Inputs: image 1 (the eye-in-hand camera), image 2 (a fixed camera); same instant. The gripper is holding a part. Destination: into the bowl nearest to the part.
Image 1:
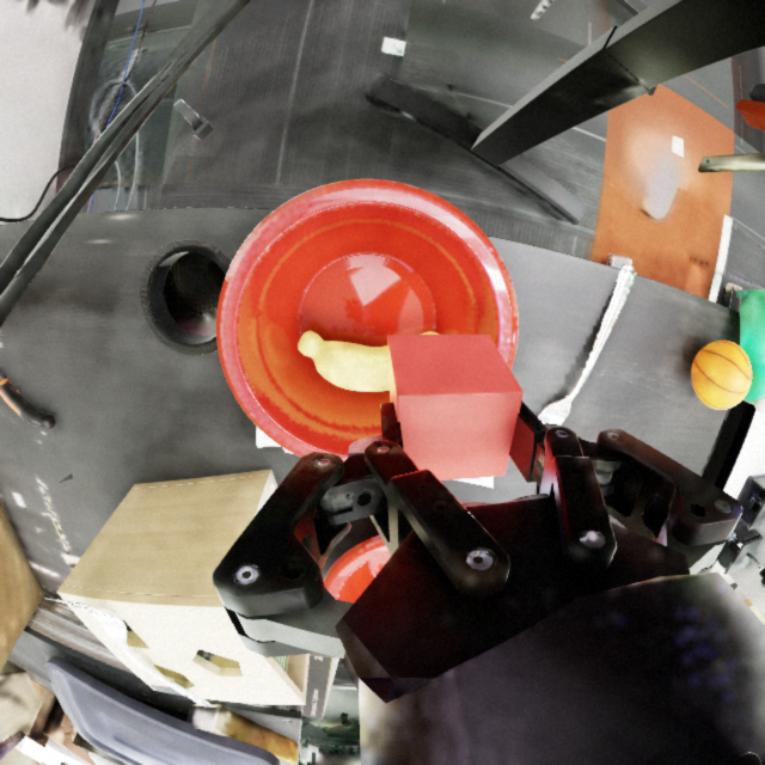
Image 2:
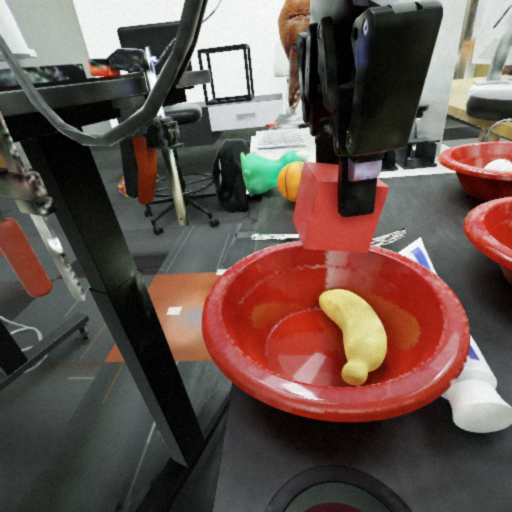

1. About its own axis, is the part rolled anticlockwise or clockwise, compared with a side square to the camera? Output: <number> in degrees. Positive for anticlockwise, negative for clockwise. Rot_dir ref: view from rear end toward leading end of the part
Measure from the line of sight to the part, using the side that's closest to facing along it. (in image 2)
+21

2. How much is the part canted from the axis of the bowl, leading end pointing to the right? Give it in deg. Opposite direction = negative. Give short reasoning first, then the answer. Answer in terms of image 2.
Leading end at (327, 235)
20 mm back along its center line: (334, 211)
If it were straight, that would be at (327, 211)
The difference has a component of 6.6 px to the right
At about 1.43 px/mm, that's 6.6 / 1.43 = 4.6 mm
Its rear end leans asin(4.6 / 20) = 13° that way, so its leading end points to the left
So: -13

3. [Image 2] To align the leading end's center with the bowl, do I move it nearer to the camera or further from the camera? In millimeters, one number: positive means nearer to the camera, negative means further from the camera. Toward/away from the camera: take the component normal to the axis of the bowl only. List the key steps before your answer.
Image 2: leading end at (327, 235), bowl at (326, 296)
Image 1: leading end at (437, 375), bowl at (368, 343)
Let g be the gap along the axis, d the offset away from image 2's camera, and s the offset to the right in image 2
s ≈ 0.1 mm
In image 2 it looks 45.0 mm out along the axis: 0.78 g + 0.62 d = 45.0
In image 1 it looks 33.7 mm across the axis (right is positive): 0.96 d - 0.27 s = 33.7
Solving: g = 29.8 mm, d = 35.1 mm
So: +35.1

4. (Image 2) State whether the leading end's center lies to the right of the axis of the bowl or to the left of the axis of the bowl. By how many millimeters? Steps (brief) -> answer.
Leading end at (327, 235), bowl at (326, 296)
Gap along the axis ≈ 29.7 mm
Pushed straight in, it lands at (326, 268)
Its miss has a component of 0.1 px to the right
Scale that way ≈ 1.36 px/mm
Offset = 0.1 / 1.36 = 0.1 mm
So: 0.1 mm right

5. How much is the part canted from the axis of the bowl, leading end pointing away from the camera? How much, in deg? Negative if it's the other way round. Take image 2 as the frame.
-4

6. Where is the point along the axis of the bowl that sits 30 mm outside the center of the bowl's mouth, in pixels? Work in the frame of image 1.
(368, 359)

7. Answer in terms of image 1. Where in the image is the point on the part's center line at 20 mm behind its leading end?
(444, 400)

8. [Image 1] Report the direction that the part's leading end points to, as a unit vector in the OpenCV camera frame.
[-0.05, -0.58, 0.82]

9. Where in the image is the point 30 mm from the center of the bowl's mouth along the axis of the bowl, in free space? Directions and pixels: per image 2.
(326, 260)

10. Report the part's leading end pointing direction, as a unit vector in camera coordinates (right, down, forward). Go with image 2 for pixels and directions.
[-0.14, 0.86, 0.49]

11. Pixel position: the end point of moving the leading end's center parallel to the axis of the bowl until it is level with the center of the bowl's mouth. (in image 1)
(428, 357)

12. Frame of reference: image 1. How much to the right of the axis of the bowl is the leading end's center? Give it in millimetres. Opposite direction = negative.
+30.0

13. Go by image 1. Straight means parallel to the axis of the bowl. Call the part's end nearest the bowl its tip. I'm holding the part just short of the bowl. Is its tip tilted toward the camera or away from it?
Toward the camera.

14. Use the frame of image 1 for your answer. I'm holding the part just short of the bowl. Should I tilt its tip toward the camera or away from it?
Away from the camera.
